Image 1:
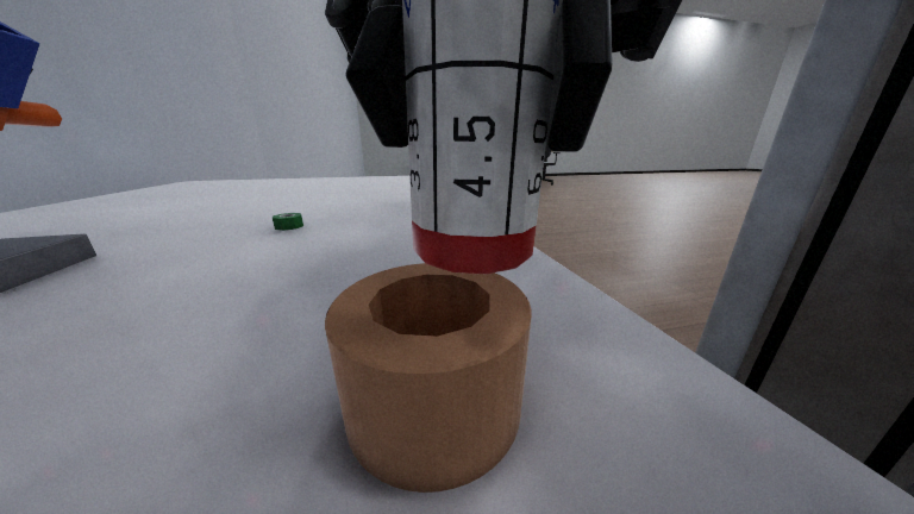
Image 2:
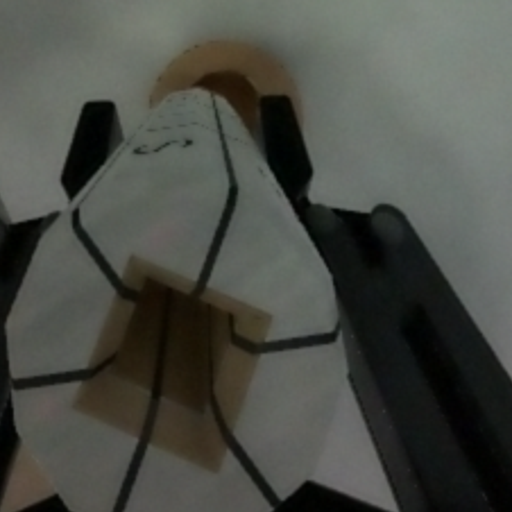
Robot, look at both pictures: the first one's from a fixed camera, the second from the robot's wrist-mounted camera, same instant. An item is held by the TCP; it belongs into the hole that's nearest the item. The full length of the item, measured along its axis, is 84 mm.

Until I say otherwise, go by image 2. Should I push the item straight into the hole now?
No. Move the item 11 mm right and 2 mm up in the image. Then push it straight in.
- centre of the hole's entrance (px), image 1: [430, 299]
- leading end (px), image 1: [472, 252]
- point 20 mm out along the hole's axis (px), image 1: [428, 231]
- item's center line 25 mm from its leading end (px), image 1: [476, 151]
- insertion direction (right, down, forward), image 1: [0.00, 0.93, 0.36]
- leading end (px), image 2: [193, 134]
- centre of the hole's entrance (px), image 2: [225, 118]
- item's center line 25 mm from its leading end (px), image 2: [191, 158]
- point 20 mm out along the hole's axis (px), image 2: [231, 130]
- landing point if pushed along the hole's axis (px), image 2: [193, 125]
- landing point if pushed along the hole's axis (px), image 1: [471, 299]
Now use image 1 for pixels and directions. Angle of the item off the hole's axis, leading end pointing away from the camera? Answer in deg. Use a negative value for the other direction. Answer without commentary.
0
